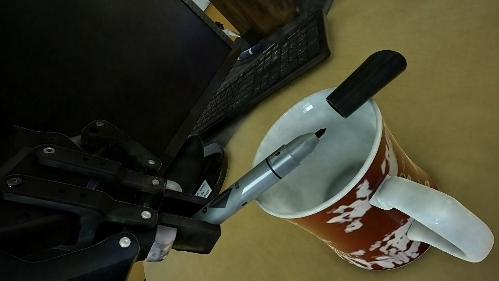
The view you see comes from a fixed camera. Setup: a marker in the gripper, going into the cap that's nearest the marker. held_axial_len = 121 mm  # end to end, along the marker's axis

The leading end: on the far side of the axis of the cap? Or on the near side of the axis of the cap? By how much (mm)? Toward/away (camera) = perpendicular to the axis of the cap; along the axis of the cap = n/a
Hard to tell from this view: somewhere between 15.0 mm to the near side and 11.0 mm to the far side. I'd look again from closer, or from another side.
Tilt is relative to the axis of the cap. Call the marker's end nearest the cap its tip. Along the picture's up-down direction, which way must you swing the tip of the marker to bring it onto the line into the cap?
Upward
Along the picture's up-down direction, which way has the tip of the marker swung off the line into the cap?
Downward
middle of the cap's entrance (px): [335, 108]
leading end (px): [326, 128]
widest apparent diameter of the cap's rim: 25 px
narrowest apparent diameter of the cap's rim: 2 px
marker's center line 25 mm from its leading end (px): [290, 155]
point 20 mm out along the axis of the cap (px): [308, 133]
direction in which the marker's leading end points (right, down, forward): [0.75, -0.62, -0.23]
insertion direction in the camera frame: [0.69, -0.69, -0.24]
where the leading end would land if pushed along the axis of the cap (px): [341, 114]
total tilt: 6°
